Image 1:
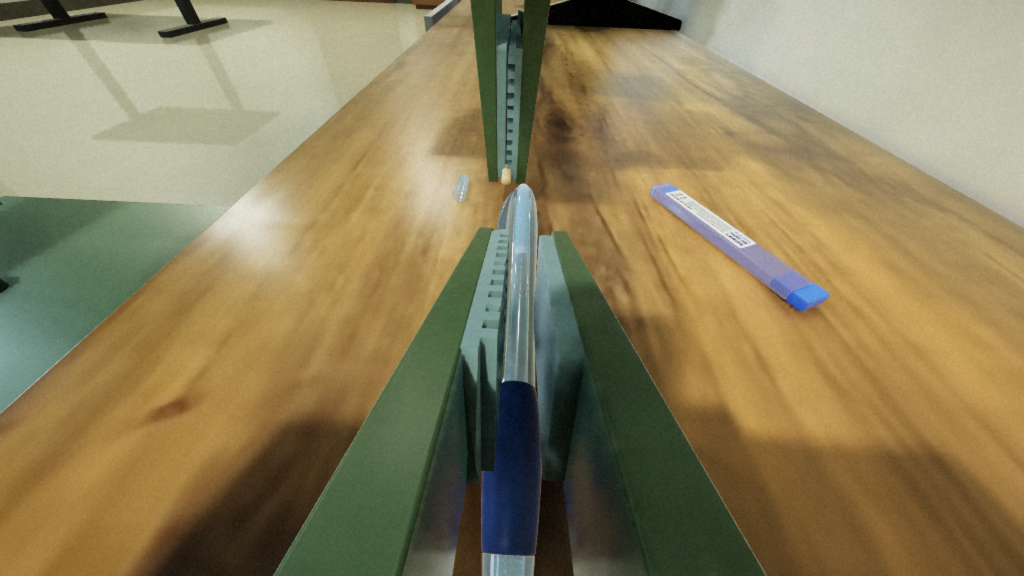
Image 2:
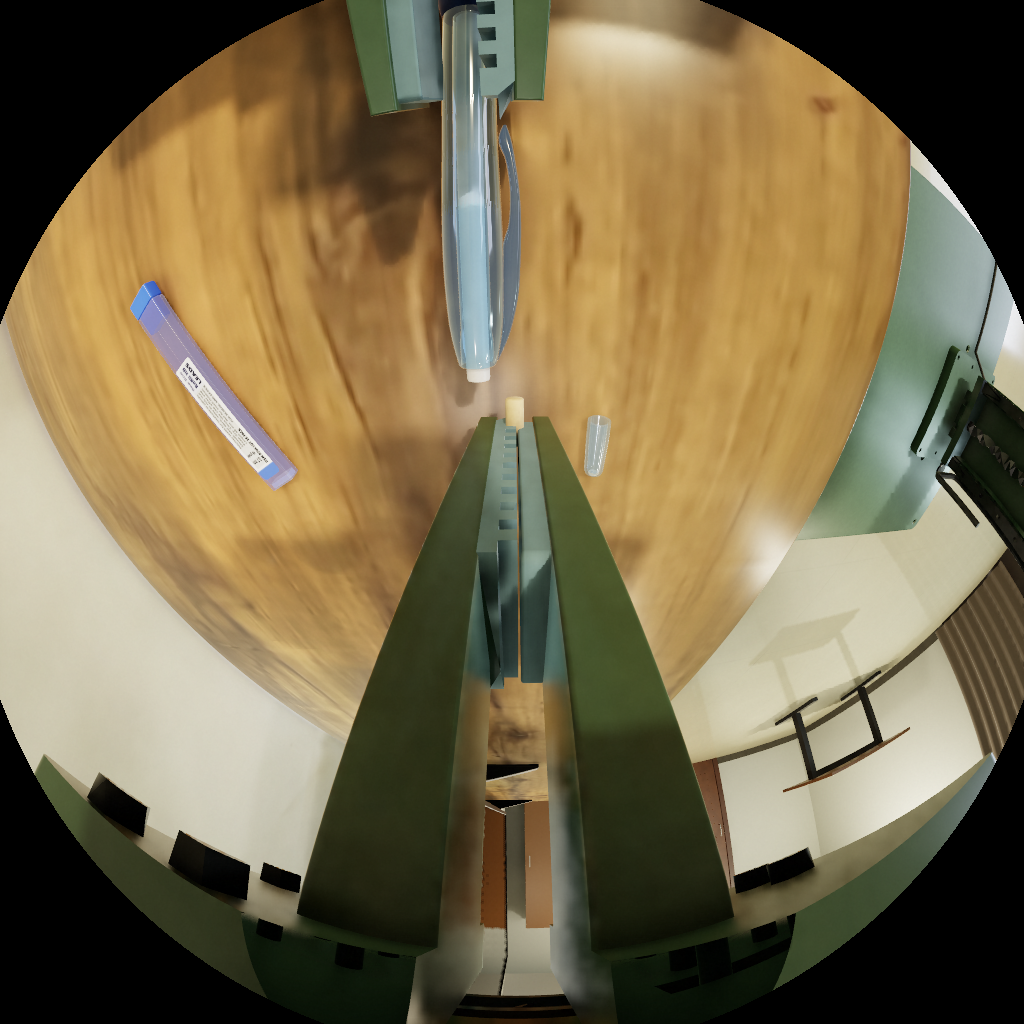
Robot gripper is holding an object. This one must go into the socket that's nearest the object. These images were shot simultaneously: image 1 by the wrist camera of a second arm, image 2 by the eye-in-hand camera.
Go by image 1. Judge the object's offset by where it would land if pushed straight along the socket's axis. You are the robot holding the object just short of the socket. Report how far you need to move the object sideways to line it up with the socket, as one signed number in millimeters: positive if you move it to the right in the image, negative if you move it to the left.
+7 mm
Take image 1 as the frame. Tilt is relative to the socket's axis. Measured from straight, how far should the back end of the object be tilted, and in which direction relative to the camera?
8°, away from the camera
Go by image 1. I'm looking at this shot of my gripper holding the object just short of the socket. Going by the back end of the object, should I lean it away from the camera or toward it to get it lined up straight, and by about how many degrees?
Away from the camera, 8°
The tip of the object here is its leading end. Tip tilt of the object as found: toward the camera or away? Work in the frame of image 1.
As found, the tip is tilted 8° away from the camera.
